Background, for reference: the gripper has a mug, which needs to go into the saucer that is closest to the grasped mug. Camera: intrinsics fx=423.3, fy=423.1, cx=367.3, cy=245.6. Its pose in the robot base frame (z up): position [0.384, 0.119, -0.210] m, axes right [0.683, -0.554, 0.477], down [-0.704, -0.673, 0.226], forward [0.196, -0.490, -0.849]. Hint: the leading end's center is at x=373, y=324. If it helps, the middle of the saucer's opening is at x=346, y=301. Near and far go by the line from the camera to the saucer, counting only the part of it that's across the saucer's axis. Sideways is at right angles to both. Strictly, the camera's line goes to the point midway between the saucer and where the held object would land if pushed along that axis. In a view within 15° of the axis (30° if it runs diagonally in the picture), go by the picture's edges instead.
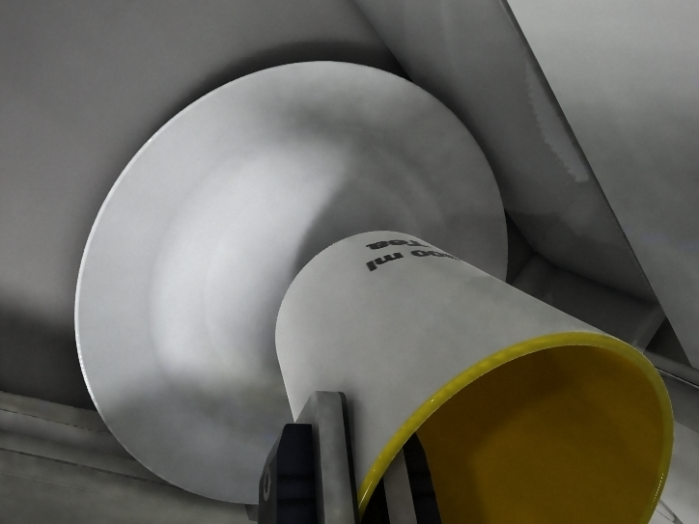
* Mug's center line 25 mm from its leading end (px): x=397, y=353
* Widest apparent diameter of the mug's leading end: 194 px
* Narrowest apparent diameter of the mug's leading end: 165 px
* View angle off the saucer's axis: 33°
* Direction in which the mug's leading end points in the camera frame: [-0.33, -0.25, 0.91]
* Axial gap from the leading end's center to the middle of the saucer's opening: 1.20 cm
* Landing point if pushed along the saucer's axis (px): x=359, y=313
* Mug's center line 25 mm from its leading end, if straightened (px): x=407, y=350
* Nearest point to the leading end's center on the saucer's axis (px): x=359, y=311
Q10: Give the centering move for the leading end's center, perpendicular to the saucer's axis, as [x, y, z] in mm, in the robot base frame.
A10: [-0.6, 9.5, 0.0]
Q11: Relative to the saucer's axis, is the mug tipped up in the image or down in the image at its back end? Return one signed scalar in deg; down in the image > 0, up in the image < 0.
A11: +7
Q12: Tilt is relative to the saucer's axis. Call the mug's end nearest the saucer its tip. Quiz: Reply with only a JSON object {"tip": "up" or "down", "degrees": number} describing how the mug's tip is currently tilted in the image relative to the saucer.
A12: {"tip": "up", "degrees": 7}
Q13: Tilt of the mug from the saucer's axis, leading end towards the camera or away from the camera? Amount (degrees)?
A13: 6° away
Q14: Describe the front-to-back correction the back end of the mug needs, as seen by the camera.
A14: Leaning away from the camera
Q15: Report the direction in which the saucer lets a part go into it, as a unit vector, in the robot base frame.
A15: [0.00, 0.00, -1.00]
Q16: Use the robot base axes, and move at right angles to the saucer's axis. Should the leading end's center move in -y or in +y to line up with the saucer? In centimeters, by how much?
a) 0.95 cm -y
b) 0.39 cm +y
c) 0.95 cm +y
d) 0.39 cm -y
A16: c
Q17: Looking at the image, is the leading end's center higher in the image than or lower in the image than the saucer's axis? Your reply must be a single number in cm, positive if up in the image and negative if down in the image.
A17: -0.05
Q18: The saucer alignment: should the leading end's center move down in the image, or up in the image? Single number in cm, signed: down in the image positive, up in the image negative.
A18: -0.05
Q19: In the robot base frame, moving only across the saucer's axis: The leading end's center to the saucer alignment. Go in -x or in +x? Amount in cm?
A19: 0.06 cm -x
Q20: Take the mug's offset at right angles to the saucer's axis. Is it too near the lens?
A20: No
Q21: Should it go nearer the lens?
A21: Yes
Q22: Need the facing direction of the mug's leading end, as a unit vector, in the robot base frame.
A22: [0.13, -0.10, -0.99]
